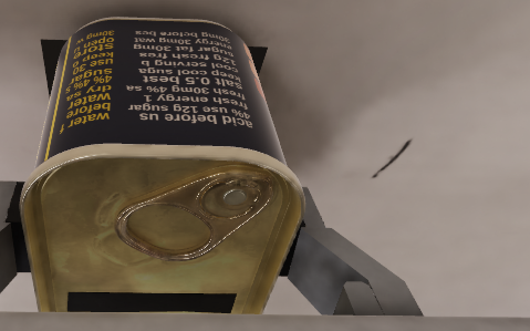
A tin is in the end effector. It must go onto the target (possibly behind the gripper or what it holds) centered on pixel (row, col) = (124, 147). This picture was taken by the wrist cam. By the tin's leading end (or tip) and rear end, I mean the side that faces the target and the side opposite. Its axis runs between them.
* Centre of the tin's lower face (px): (148, 143)
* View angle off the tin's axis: 46.3°
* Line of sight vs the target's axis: 51.9°
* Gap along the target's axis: 7 mm
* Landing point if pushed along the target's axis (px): (148, 126)
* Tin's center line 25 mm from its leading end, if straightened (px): (149, 216)

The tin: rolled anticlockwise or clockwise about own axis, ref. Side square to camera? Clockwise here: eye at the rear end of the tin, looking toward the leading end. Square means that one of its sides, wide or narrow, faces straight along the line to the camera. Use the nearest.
Clockwise

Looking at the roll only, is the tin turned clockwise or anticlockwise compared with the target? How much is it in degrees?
Anticlockwise, 0.3°

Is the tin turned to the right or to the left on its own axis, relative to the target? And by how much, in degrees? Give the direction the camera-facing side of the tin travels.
Left, 0.3°

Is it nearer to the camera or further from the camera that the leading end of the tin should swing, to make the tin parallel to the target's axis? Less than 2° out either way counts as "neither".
Nearer

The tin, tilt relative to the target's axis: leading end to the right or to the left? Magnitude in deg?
Left, 0.6°

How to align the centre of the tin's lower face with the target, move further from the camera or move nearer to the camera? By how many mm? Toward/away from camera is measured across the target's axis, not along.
Nearer, 1 mm

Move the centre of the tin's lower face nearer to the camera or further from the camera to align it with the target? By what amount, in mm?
Nearer, 1 mm
